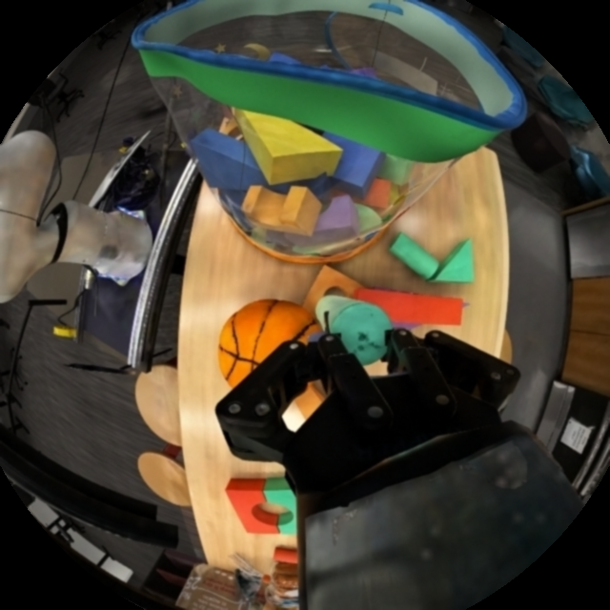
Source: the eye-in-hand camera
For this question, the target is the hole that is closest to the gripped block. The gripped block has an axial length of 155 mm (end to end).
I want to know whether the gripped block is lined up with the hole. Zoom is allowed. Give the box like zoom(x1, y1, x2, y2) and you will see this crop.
zoom(290, 260, 390, 360)
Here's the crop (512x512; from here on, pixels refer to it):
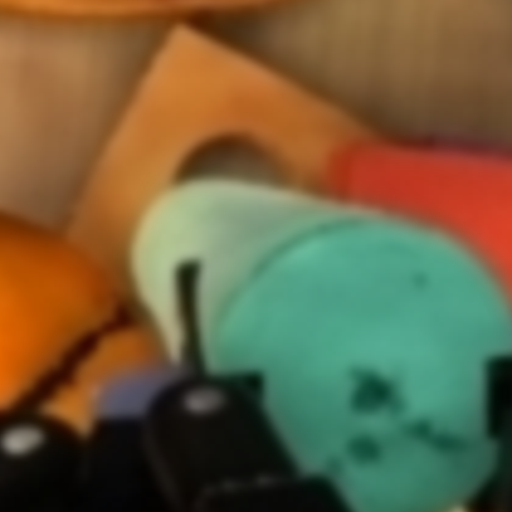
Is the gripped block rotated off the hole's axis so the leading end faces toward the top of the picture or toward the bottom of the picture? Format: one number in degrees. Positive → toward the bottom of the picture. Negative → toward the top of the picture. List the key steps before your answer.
Leading end at (210, 257)
50 mm back along its center line: (240, 279)
If it were straight, that would be at (227, 267)
The difference has a component of 11.2 px toward the bottom of the picture
At about 5.11 px/mm, that's 11.2 / 5.11 = 2.2 mm
Its back end leans asin(2.2 / 50) = 3° that way, so its leading end points toward the top of the picture
Final answer: -3
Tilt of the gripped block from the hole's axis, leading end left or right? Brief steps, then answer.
Leading end at (210, 257)
50 mm back along its center line: (240, 279)
If it were straight, that would be at (227, 267)
The difference has a component of 12.5 px right
At about 5.09 px/mm, that's 12.5 / 5.09 = 2.5 mm
Its back end leans asin(2.5 / 50) = 3° that way, so its leading end points left
Final answer: Left
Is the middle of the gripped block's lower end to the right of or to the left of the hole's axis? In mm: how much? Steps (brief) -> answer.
Leading end at (210, 257), hole at (236, 203)
Gap along the axis ≈ 48.4 mm
Pushed straight in, it lands at (199, 250)
Its miss has a component of 37.1 px left
Scale that way ≈ 3.61 px/mm
Offset = 37.1 / 3.61 = 10.3 mm
Final answer: Left, 10.3 mm
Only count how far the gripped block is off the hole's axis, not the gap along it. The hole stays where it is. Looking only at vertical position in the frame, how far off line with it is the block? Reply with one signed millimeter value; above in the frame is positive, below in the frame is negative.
-12.8 mm
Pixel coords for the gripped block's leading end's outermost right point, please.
(288, 256)
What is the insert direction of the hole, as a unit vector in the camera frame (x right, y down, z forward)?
[0.04, -0.02, 1.00]
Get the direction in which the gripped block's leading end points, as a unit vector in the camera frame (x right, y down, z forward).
[-0.01, -0.06, 1.00]
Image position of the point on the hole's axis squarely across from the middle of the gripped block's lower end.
(254, 203)
